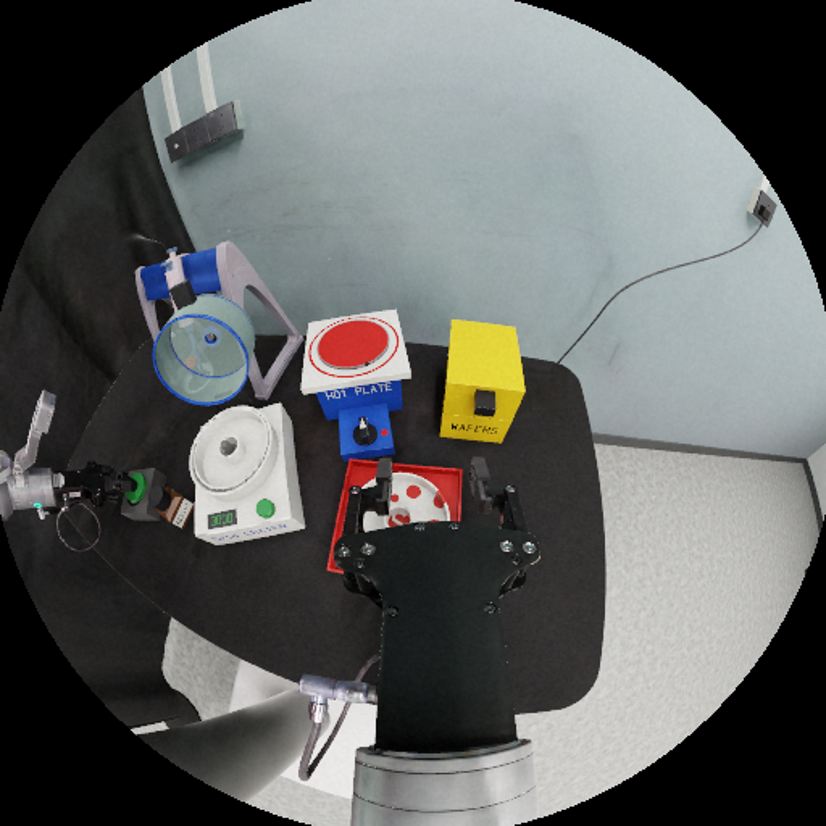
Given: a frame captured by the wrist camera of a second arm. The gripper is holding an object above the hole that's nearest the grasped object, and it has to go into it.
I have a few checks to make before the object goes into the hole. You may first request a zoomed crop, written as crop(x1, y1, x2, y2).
crop(30, 400, 200, 570)
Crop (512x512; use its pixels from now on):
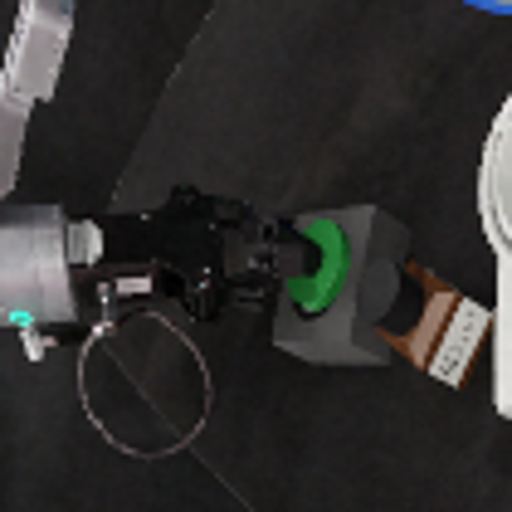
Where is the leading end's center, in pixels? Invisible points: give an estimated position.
(322, 267)
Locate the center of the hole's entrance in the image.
(317, 275)
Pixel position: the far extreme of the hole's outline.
(296, 262)
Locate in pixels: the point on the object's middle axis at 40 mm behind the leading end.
(276, 238)
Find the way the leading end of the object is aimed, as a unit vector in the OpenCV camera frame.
[0.01, 0.56, 0.83]
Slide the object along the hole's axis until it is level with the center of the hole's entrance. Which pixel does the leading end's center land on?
(327, 270)
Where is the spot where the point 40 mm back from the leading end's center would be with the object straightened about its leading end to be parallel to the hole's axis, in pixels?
(276, 236)
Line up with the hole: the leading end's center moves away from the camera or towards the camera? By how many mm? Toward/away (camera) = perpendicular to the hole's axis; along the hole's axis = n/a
Can't tell exactly from this view: somewhere between 8.0 mm towards and 14.0 mm away. I'd look again from closer, or from another side.
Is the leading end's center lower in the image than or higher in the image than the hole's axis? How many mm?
Hard to tell from this view: somewhere between 9.0 mm higher and 4.0 mm lower. A closer look or another angle would help.
